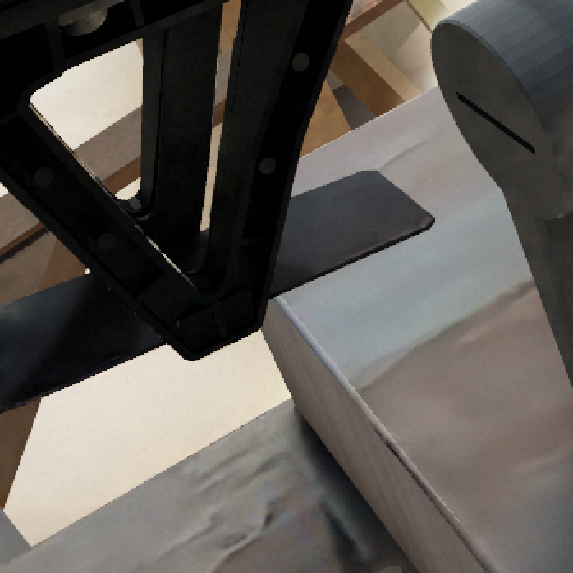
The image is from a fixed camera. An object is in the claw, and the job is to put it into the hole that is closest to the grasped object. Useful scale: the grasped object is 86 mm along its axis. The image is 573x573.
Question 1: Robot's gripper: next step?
Swing the object's back end 8° down in the image and 6° away from the camera, pivoting on its leading end. Shift the object 2.9 mm up in the image and 2.2 mm towards the camera. Then slide it straight in.
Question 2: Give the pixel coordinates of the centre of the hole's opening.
(494, 121)
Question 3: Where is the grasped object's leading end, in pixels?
(405, 195)
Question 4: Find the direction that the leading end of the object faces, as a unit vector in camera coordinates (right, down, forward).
[0.88, -0.32, 0.34]
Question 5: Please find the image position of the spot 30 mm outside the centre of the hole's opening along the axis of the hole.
(345, 210)
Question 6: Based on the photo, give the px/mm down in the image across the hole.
6.0
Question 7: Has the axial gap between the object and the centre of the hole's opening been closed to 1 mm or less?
No
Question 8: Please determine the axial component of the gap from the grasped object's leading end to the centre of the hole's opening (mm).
19.3
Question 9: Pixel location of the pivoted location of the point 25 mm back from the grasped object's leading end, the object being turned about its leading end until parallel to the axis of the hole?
(278, 271)
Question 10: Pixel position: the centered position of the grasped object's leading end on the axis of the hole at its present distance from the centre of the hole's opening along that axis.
(399, 178)
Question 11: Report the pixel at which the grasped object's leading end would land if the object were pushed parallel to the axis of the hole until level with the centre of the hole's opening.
(499, 138)
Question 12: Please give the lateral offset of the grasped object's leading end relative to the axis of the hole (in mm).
3.6
